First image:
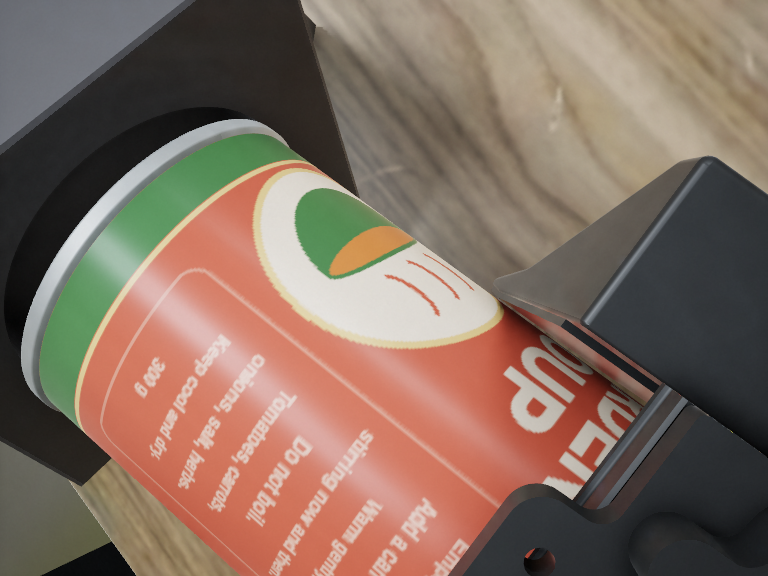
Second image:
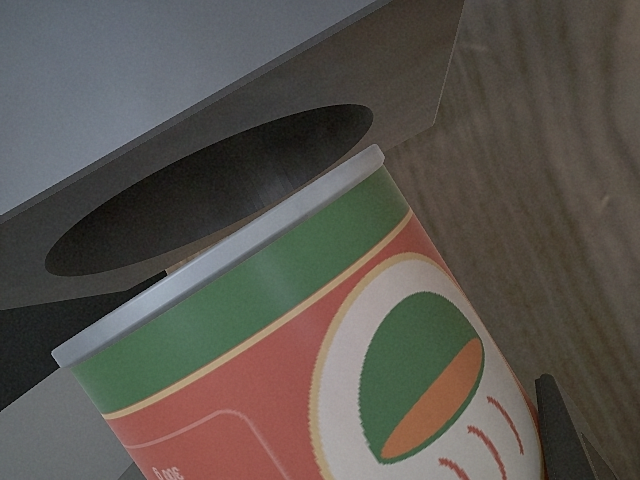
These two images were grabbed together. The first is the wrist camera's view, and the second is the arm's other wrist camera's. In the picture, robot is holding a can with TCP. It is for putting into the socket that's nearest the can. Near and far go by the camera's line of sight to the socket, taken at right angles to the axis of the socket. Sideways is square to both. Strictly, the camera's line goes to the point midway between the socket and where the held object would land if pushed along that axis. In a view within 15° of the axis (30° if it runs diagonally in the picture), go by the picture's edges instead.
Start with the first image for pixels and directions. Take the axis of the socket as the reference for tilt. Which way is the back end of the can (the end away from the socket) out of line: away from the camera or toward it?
Away from the camera

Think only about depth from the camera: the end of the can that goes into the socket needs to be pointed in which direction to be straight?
Away from the camera

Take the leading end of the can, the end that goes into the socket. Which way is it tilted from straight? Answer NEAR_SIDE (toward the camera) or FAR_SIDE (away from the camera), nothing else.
NEAR_SIDE

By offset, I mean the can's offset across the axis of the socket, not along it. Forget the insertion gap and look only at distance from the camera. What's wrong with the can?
Too close to the camera.

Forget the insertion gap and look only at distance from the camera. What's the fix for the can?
Move it away from the camera.

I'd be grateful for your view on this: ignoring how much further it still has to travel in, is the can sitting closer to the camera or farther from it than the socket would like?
closer
